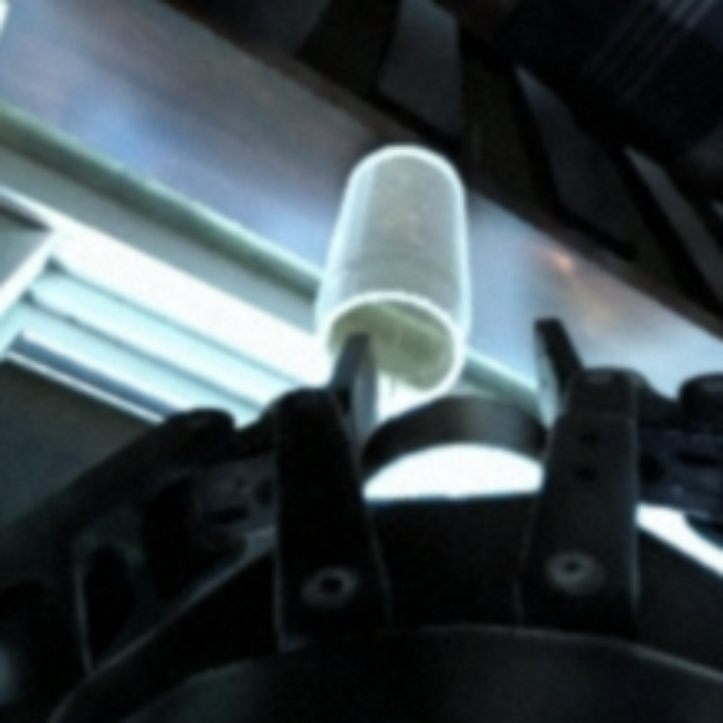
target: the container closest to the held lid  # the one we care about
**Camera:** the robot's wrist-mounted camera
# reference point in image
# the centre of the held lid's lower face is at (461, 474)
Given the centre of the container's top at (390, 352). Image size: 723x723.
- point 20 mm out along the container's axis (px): (384, 410)
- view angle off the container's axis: 41°
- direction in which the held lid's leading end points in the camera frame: [0.01, -0.44, 0.90]
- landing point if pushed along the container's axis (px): (457, 362)
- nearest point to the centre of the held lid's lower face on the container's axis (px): (379, 463)

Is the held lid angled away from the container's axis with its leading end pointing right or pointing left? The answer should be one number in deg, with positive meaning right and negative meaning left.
0

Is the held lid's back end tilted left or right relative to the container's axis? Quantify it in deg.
0°

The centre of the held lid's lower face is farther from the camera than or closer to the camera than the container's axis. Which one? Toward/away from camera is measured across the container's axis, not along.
farther

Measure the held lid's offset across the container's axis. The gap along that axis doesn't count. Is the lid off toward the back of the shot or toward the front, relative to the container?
Toward the back

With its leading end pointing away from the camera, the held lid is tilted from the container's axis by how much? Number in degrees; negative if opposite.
+3

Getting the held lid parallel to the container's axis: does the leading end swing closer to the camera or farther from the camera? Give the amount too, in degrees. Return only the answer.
closer, 3°
